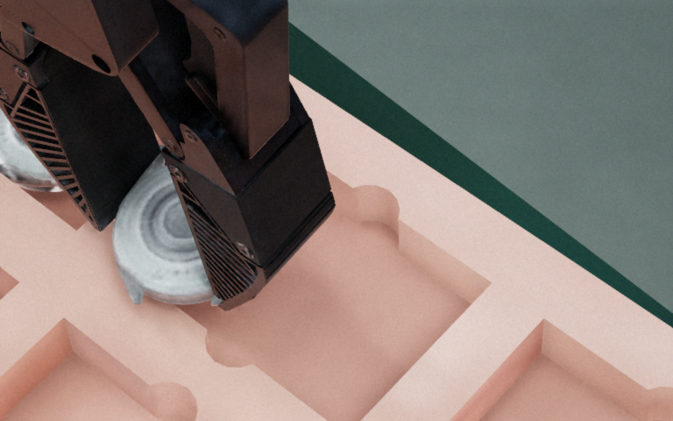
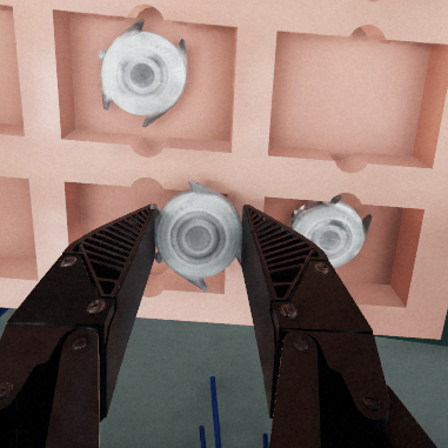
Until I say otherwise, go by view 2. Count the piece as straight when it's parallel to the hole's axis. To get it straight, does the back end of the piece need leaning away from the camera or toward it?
Away from the camera
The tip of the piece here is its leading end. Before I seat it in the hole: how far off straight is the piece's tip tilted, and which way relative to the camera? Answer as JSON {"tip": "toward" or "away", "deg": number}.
{"tip": "away", "deg": 10}
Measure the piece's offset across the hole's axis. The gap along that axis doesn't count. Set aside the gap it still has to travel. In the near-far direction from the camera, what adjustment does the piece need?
Move it farther from the camera.
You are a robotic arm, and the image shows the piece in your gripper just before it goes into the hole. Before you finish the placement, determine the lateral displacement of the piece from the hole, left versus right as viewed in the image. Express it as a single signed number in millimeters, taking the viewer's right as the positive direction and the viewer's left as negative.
+24.2 mm
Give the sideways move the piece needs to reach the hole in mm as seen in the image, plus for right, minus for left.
-24.2 mm
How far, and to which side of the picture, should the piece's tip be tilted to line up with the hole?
2° to the left
